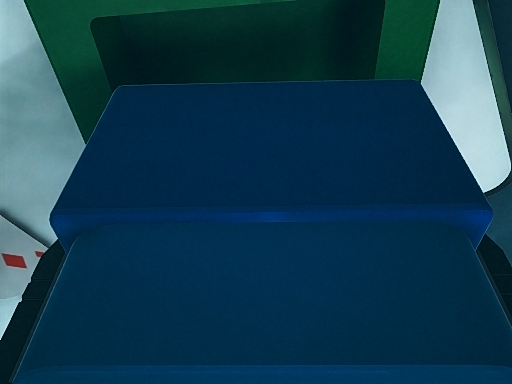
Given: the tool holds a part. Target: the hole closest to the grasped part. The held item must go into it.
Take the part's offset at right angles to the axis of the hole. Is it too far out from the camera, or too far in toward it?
Too far out from the camera, 7.0 mm.

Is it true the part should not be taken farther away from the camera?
Yes

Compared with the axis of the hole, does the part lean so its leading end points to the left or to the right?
Right

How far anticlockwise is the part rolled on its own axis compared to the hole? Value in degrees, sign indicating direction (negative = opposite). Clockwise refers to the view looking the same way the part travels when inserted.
-1.8

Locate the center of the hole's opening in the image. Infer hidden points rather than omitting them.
x=248, y=130

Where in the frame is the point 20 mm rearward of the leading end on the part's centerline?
x=268, y=251

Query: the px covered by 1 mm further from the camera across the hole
3.0

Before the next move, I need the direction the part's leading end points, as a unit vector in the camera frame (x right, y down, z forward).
[0.01, -0.69, 0.73]

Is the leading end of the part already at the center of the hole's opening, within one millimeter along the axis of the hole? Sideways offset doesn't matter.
No

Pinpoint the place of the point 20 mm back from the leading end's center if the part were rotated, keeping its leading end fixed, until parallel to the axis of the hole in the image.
x=274, y=251

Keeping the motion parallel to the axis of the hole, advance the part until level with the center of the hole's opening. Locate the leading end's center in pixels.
x=262, y=149

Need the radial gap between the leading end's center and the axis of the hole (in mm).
7.8
